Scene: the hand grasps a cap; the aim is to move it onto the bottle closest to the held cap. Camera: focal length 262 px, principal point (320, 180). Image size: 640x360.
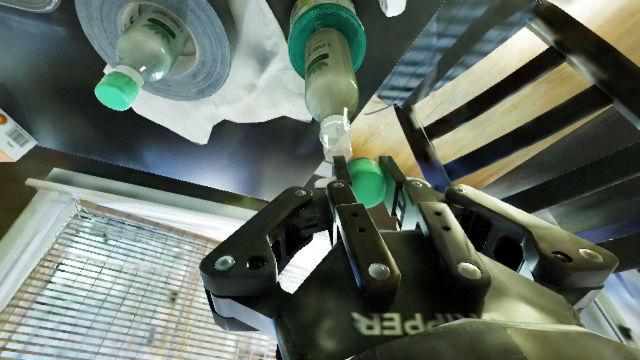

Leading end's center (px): (360, 174)
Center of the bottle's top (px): (338, 154)
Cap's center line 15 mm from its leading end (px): (364, 186)
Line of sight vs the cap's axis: 30 deg
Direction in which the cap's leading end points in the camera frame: [-0.02, -0.49, 0.87]
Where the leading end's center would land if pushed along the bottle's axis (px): (356, 150)
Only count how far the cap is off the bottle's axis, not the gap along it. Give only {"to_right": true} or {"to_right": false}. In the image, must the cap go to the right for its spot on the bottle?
{"to_right": false}
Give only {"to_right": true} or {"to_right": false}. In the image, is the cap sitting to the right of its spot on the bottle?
{"to_right": true}
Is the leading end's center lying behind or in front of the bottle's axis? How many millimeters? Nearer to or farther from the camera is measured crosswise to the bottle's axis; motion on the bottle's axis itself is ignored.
In front, 1.3 mm
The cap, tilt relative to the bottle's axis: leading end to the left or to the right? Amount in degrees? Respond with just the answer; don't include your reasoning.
Left, 3 deg
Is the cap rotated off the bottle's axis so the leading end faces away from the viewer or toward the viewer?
Away
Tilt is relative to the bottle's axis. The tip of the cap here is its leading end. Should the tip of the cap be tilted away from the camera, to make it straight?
No
